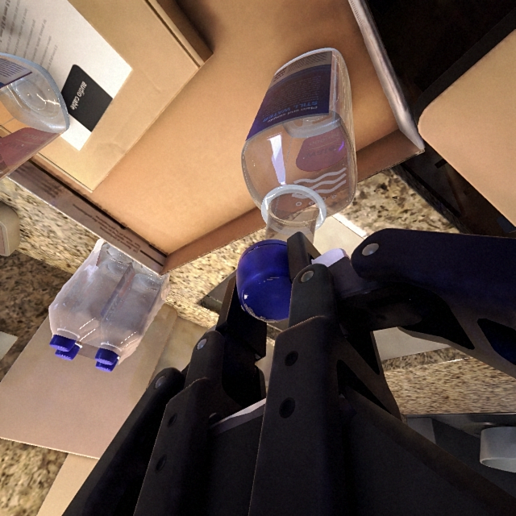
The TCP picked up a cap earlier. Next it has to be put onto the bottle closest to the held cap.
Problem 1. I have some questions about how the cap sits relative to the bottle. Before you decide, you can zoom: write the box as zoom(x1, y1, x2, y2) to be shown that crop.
zoom(210, 190, 370, 350)
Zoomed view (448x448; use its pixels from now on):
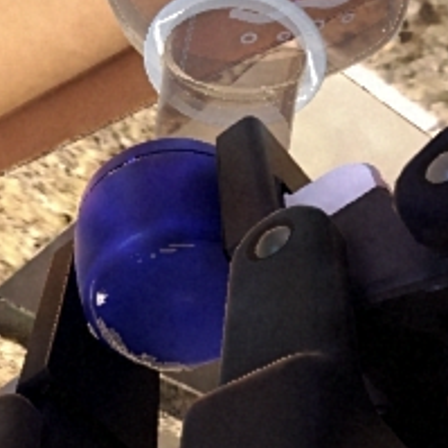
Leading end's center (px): (168, 211)
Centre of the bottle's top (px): (220, 136)
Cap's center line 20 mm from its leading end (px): (182, 298)
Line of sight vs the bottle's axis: 47 degrees
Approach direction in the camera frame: [0.19, -0.77, 0.61]
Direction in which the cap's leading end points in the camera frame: [-0.06, -0.59, 0.80]
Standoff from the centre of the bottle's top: 13.5 mm
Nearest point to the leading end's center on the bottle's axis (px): (210, 198)
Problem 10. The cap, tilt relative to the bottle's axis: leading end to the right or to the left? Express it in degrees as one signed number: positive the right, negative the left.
-13
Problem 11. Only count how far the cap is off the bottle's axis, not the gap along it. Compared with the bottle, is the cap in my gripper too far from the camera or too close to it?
It's too far from the camera.
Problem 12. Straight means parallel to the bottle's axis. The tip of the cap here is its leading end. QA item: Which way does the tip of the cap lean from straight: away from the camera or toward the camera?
The tip leans 16° away from the camera.
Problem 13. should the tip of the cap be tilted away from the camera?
no
